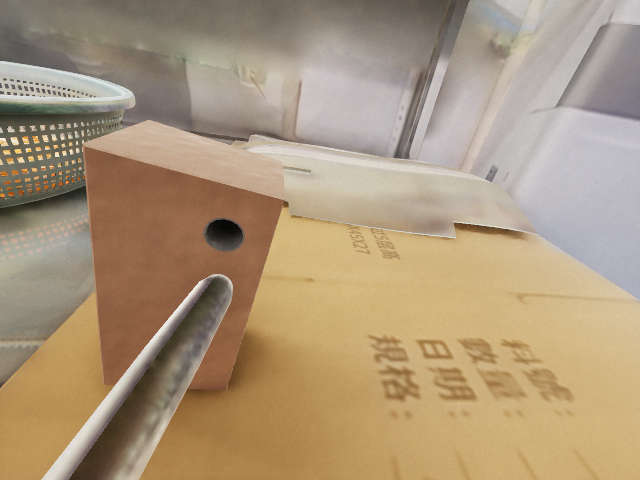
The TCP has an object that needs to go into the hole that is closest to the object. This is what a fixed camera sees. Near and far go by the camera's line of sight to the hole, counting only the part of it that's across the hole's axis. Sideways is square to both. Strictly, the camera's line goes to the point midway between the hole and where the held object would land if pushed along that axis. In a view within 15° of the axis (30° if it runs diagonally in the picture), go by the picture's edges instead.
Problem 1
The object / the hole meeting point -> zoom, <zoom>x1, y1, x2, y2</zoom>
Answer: <zoom>120, 170, 370, 420</zoom>
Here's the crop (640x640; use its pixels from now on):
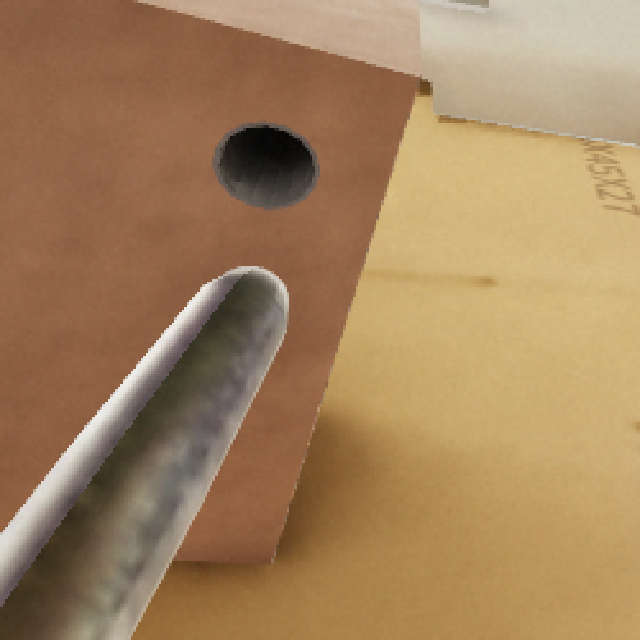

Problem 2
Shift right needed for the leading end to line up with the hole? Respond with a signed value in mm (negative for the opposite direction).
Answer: -3

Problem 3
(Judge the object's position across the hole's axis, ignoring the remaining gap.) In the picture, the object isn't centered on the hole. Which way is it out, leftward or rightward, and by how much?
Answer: Rightward, 3 mm

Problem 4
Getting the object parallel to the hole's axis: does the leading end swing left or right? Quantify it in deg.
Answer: Left, 13 deg

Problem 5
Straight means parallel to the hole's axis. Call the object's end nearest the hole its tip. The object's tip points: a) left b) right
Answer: b
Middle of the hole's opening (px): (267, 167)
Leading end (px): (259, 288)
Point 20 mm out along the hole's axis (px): (231, 278)
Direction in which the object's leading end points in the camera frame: [0.09, -0.50, 0.86]
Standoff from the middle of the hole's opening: 21 mm
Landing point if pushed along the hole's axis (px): (290, 169)
